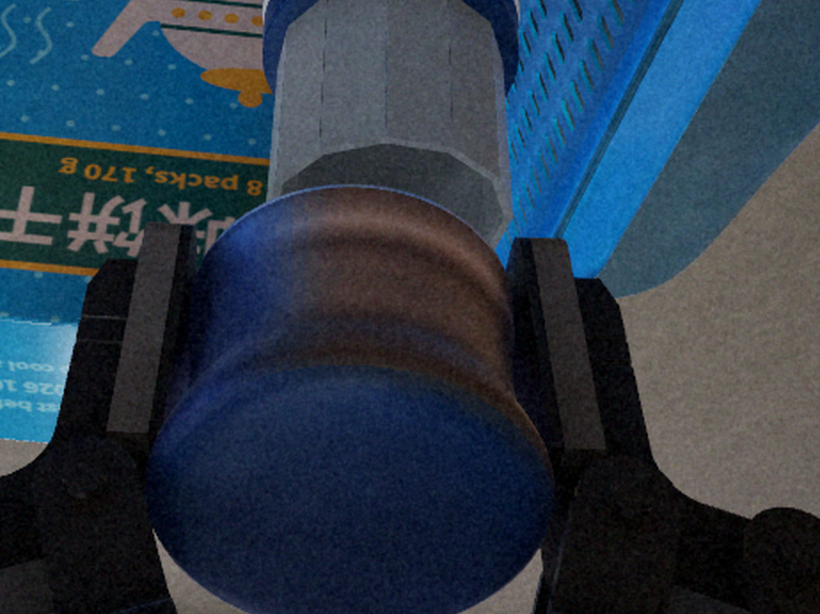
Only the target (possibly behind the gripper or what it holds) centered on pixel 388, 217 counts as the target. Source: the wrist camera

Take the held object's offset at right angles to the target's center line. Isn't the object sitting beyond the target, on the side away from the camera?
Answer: No
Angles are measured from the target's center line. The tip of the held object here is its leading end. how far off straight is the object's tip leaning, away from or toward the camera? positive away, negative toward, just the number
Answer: +17.9°
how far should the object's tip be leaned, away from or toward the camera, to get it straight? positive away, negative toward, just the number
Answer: -17.9°
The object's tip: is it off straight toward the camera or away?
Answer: Away, by 17.9°.
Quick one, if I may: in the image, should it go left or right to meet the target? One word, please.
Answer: right
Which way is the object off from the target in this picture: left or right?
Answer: left
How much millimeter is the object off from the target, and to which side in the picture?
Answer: 5.5 mm to the left
